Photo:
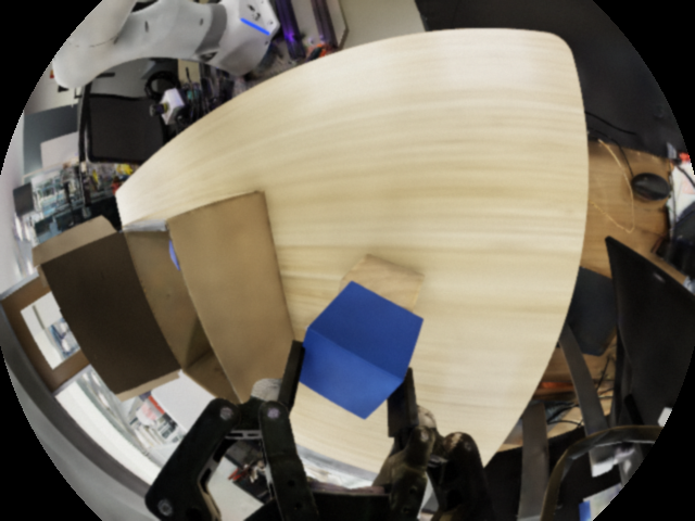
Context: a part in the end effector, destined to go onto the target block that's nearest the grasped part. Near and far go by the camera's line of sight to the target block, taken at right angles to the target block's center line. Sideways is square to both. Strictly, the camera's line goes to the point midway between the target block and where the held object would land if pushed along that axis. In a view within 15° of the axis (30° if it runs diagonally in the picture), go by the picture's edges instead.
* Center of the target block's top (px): (366,323)
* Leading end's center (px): (373,326)
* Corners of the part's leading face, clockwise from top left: (351,279), (424,318), (391,364), (331,331)
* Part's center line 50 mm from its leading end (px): (340,380)
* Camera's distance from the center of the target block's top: 17.3 cm
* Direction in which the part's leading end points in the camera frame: [0.42, -0.38, 0.83]
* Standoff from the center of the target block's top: 4.5 mm
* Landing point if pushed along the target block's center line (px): (375,322)
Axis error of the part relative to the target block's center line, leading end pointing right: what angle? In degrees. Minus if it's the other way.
+0.4
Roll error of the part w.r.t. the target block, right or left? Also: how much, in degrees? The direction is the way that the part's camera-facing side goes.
Right, 6.9 degrees
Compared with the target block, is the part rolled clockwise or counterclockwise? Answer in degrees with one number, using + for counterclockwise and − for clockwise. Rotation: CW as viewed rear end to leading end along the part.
-6.9
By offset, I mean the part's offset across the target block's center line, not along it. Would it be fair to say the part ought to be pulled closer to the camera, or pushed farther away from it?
pushed
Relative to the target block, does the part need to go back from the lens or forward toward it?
Back from the lens, 4.7 mm.
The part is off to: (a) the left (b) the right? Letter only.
b
